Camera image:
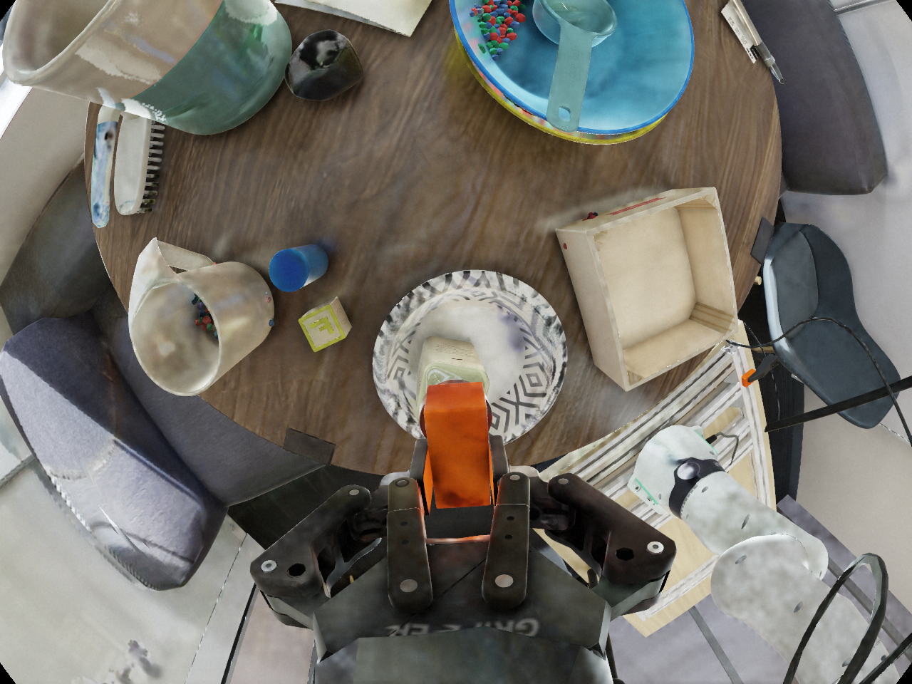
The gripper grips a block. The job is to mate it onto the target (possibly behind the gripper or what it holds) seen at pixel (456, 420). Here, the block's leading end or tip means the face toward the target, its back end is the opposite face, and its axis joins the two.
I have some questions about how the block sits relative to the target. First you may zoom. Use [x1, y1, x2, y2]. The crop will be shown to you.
[350, 330, 540, 520]
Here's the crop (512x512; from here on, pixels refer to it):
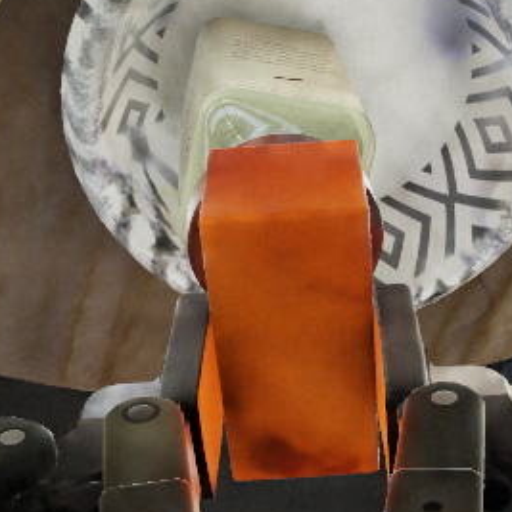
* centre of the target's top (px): (286, 244)
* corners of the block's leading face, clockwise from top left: (208, 147), (356, 136), (368, 384), (237, 392)
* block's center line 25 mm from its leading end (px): (295, 345)
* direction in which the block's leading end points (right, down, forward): [-0.01, -0.31, 0.95]
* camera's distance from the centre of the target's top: 22.8 cm
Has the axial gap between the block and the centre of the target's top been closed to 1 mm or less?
no
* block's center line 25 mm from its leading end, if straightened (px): (307, 343)
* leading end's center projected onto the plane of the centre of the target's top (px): (284, 232)
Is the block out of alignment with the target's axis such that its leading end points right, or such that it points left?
right
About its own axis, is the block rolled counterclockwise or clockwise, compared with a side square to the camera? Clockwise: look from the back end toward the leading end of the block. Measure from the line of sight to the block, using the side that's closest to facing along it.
counterclockwise
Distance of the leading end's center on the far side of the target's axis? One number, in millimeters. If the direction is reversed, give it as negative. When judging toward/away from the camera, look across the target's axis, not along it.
-3.2
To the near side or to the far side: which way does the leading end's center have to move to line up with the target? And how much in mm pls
far side, 3.2 mm
